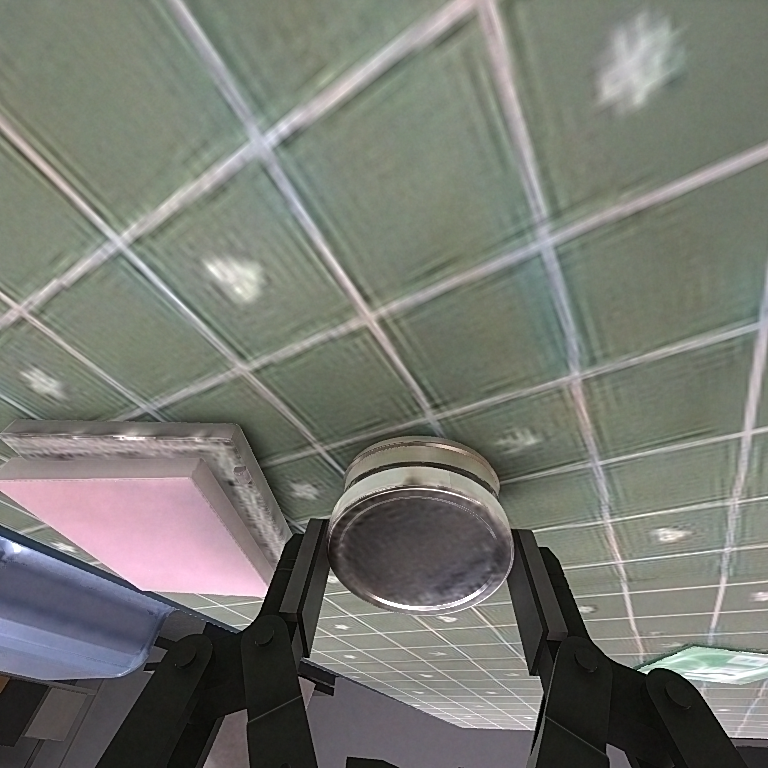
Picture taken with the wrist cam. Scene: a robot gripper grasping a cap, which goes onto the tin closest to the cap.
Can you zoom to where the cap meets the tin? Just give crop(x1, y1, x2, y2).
crop(220, 370, 540, 690)
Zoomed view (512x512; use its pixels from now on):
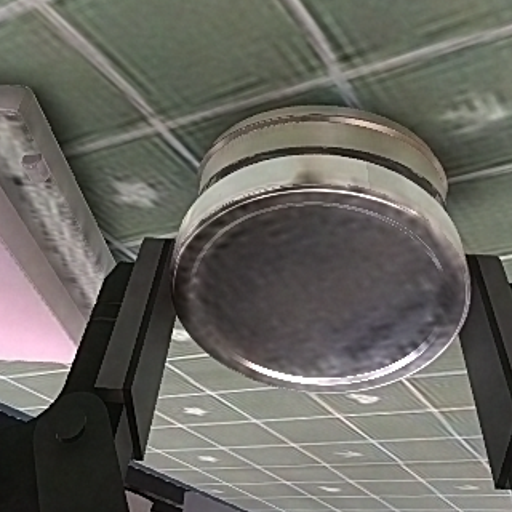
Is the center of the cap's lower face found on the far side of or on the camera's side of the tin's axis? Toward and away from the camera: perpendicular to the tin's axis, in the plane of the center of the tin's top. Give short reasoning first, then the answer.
Leading end at x=316, y=268, tin at x=319, y=220
Gap along the axis ≈ 15.3 mm
Pushed straight on, it lands at x=317, y=209
Its miss has a component of 11.0 px towards the camera
Scale that way ≈ 2.05 px/mm
Offset = 11.0 / 2.05 = 5.4 mm
=> camera's side
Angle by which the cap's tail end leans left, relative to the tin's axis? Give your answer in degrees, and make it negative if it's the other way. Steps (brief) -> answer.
Leading end at x=316, y=268
10 mm back along its center line: x=316, y=305
If it were straight, that would be at x=316, y=312
The difference has a component of 0.7 px right
At about 4.57 px/mm, that's 0.7 / 4.57 = 0.2 mm
Its tail end leans asin(0.2 / 10) = 1° that way, so its leading end points left
=> -1
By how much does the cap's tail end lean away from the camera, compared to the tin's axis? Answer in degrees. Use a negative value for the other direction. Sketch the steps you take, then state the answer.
If it were straight, the cap would be seen about 65° from end-on
It's seen about 48° from end-on
Its tail end leans 65 - 48 = 17° towards the camera, so its leading end points away from the camera
=> -17
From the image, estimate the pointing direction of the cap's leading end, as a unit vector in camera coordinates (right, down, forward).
[0.07, -0.44, 0.90]
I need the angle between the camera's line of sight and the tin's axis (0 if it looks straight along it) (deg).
61 degrees
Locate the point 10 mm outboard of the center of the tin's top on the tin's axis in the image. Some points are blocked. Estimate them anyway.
x=319, y=257
